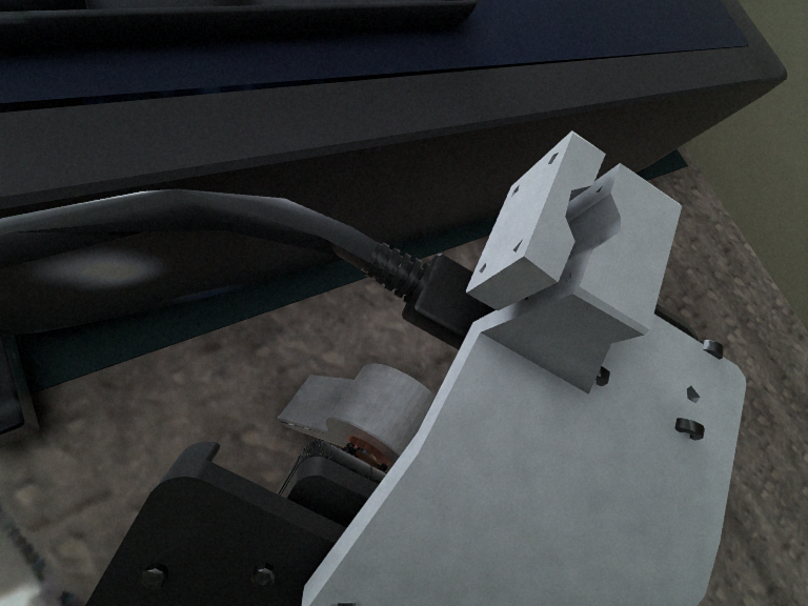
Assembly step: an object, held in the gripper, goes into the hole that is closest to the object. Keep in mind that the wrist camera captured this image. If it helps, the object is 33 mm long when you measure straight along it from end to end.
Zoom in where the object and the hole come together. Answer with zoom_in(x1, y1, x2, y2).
zoom_in(320, 410, 430, 520)
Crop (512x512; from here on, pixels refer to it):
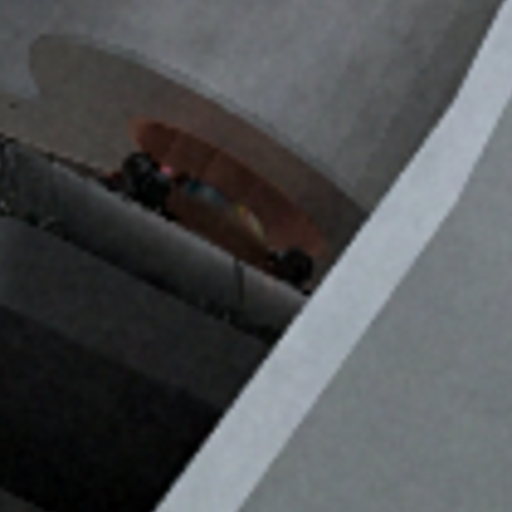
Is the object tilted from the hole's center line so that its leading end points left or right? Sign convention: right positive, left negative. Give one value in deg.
-8
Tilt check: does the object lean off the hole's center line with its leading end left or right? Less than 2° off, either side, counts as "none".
left
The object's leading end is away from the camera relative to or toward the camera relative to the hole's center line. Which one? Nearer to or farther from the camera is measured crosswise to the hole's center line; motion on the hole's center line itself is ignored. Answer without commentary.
away
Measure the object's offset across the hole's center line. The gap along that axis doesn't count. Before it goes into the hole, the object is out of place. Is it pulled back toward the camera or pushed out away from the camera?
Pushed out
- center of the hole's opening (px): (228, 189)
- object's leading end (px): (196, 193)
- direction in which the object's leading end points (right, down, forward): [0.38, -0.79, 0.48]
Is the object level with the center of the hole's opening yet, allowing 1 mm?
yes
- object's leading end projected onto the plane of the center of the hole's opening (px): (202, 184)
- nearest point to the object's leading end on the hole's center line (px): (222, 199)
